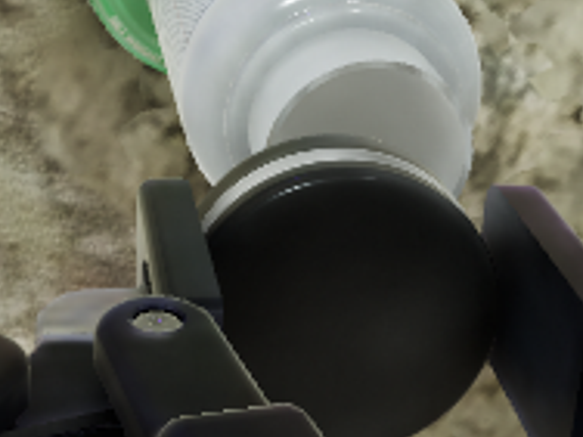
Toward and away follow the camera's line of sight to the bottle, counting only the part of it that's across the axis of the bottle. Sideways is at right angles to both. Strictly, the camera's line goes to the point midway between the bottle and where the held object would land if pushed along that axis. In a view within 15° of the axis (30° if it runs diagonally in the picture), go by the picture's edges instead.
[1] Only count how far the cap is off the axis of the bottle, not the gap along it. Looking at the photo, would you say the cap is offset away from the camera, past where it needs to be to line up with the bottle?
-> Yes
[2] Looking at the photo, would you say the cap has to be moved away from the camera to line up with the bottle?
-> No
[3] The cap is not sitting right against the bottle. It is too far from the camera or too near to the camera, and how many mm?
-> Too far from the camera, by 1.5 mm.
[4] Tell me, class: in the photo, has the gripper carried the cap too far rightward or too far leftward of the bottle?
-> It has carried it too far leftward.
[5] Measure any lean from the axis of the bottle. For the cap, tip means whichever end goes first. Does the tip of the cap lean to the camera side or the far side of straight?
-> It leans to the far side, by 5°.
